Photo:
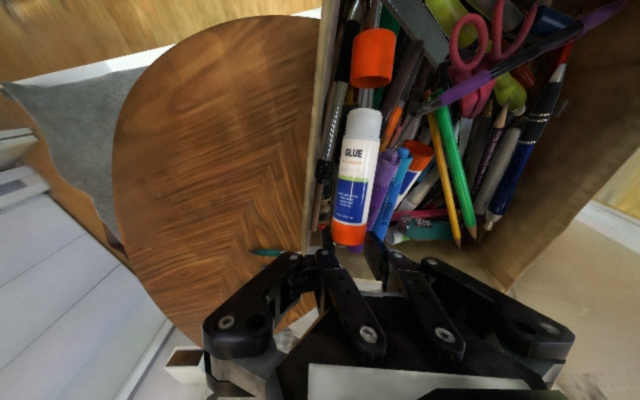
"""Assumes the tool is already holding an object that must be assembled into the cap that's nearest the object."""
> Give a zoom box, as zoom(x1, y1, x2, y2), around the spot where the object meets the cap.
zoom(250, 30, 450, 230)
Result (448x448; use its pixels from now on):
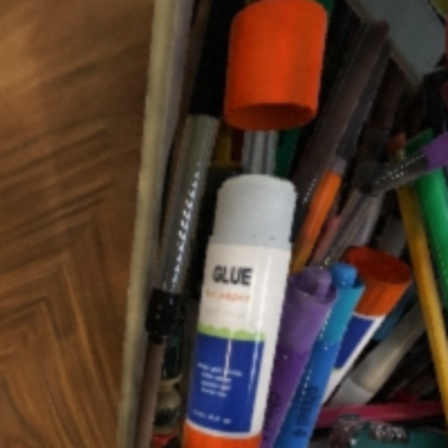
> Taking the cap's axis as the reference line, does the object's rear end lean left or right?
Left
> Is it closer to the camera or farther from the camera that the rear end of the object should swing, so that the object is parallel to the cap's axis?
Farther
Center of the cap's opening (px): [268, 118]
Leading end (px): [258, 183]
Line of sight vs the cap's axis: 73 degrees
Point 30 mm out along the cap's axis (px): [260, 221]
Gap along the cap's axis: 19 mm
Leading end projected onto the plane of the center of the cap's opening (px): [263, 115]
